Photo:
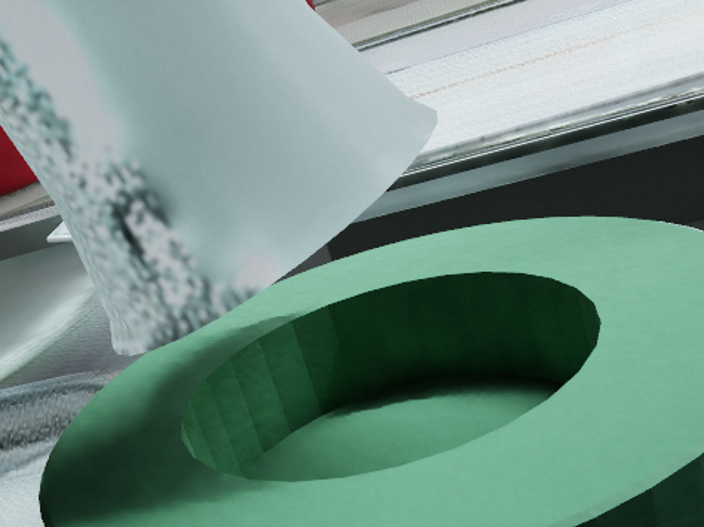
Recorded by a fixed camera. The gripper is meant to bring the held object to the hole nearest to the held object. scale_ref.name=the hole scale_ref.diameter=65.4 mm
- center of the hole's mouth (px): (379, 363)
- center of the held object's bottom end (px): (267, 228)
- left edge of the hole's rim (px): (180, 426)
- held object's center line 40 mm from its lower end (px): (107, 7)
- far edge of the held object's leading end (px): (262, 189)
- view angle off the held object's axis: 78°
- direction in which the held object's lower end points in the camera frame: [0.59, 0.74, 0.32]
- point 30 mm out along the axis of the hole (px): (324, 180)
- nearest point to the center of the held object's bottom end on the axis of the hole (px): (338, 225)
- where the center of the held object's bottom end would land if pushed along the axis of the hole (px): (309, 357)
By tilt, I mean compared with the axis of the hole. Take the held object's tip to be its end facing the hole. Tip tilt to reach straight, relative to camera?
3° away from the camera.
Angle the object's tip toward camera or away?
away
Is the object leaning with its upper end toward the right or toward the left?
Its upper end is leaning toward the left.
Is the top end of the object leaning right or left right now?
Left
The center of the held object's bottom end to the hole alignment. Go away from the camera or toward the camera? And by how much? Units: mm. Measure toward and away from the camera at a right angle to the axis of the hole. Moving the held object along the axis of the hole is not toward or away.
toward, 11 mm
